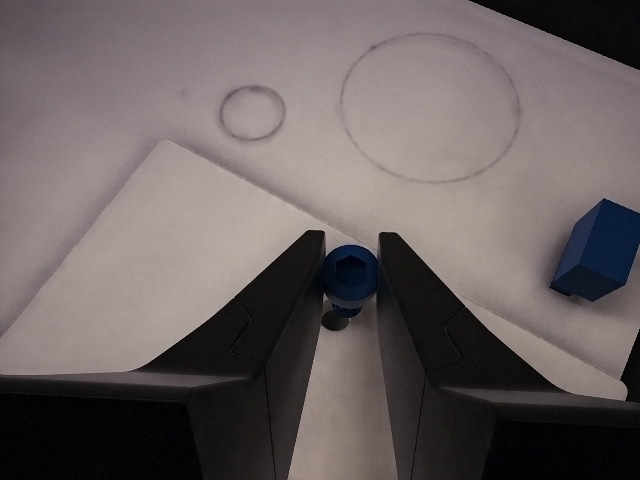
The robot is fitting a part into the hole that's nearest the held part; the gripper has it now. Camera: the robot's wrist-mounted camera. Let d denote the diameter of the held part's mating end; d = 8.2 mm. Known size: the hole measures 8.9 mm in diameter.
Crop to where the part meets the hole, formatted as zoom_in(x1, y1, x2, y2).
zoom_in(280, 260, 390, 370)
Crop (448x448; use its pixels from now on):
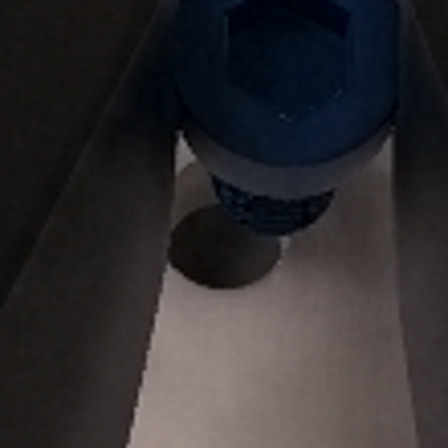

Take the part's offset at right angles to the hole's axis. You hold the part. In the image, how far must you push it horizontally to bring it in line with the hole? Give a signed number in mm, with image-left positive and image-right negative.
+3 mm

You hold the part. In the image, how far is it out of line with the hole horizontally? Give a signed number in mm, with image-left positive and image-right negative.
-3 mm

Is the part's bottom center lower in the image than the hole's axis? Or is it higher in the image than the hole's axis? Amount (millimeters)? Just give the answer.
2 mm higher

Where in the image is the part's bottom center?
x=273, y=174

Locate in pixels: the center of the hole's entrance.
x=223, y=220

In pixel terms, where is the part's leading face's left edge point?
x=210, y=174

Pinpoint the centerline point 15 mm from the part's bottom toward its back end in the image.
x=281, y=112

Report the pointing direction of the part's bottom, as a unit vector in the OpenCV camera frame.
[0.02, 0.35, 0.93]

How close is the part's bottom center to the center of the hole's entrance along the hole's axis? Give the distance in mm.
Unclear from nearly end-on: probably 2 to 17 mm. A look from the side would help.

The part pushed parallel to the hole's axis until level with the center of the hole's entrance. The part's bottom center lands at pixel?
x=271, y=193
